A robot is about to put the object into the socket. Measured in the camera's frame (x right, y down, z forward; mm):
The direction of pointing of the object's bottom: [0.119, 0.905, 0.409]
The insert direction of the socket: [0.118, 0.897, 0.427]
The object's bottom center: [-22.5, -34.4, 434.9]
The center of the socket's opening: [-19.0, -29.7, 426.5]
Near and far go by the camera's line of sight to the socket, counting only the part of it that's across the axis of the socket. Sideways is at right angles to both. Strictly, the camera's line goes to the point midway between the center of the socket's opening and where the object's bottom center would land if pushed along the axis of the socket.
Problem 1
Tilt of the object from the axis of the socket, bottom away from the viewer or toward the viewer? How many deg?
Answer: toward, 1°
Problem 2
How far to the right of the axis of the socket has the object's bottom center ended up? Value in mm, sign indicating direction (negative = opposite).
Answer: -2.4
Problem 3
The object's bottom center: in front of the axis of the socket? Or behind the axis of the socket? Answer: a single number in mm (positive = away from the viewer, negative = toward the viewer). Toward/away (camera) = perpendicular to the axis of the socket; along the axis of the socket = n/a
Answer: 9.9
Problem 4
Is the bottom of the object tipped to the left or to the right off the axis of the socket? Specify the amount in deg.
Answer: 0°
